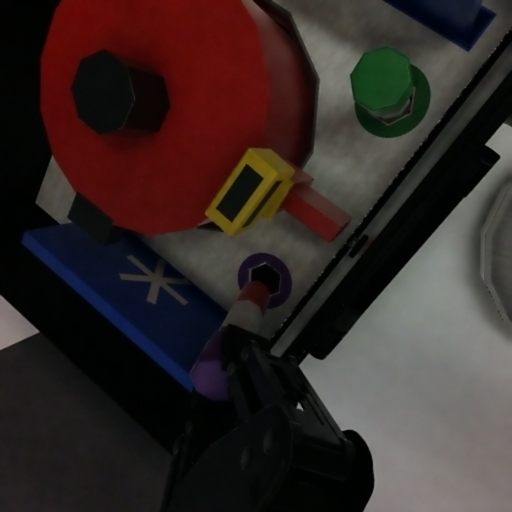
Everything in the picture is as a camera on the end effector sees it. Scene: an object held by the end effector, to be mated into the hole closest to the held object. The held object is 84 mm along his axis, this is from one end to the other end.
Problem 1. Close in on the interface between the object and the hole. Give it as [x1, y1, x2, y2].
[200, 240, 300, 340]
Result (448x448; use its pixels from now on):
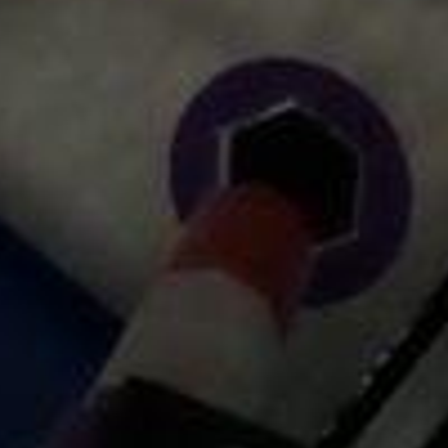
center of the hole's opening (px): (287, 185)
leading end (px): (265, 211)
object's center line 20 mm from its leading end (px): (231, 283)
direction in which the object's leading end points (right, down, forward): [0.21, -0.35, 0.91]
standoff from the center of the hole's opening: 0.2 cm
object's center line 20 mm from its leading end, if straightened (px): (203, 260)

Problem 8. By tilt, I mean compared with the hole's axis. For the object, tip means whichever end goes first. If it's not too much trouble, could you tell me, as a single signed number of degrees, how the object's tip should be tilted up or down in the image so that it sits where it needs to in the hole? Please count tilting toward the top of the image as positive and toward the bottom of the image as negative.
-7°

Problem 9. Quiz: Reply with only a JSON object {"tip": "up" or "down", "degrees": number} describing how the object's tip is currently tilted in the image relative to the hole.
{"tip": "up", "degrees": 7}

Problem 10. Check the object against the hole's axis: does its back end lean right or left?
right

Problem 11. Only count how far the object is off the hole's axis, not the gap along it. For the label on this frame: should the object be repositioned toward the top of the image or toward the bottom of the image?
Top

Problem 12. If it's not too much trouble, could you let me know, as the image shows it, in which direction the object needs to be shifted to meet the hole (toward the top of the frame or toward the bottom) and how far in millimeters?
Toward the top of the frame, 3 mm

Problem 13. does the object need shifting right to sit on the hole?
yes

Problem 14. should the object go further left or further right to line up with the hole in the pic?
further right
